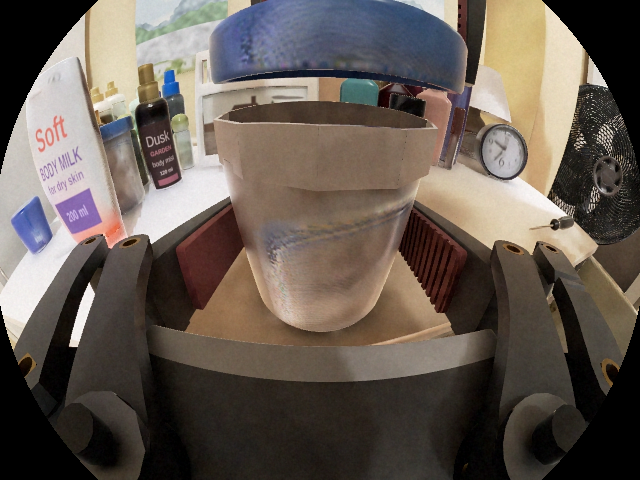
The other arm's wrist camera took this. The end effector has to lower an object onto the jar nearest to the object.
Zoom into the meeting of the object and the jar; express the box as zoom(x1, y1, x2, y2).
zoom(110, 0, 490, 380)
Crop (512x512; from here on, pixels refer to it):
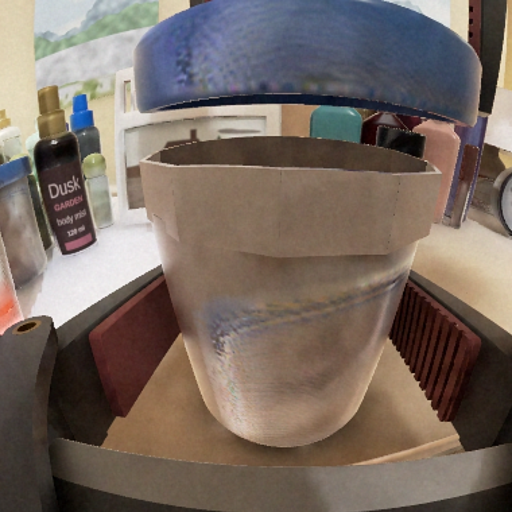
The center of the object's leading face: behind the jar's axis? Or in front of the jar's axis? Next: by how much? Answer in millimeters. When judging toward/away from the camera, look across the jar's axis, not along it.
Unclear from this view: somewhere between 1.0 mm behind and 17.0 mm behind. I'd look again from closer, or from another side.
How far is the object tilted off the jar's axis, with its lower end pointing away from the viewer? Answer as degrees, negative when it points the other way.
+1.2
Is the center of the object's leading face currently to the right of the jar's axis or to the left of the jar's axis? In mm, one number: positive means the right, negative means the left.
+3.6
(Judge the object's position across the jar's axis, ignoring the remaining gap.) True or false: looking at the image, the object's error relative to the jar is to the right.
True
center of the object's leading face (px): [306, 102]
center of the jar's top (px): [291, 145]
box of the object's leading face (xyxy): [138, 94, 474, 128]
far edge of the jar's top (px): [294, 136]
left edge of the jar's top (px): [155, 151]
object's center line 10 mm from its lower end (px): [307, 68]
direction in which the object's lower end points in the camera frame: [-0.01, 0.76, 0.65]
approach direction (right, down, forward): [-0.02, 0.78, 0.63]
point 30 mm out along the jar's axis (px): [295, 39]
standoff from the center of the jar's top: 12.2 mm
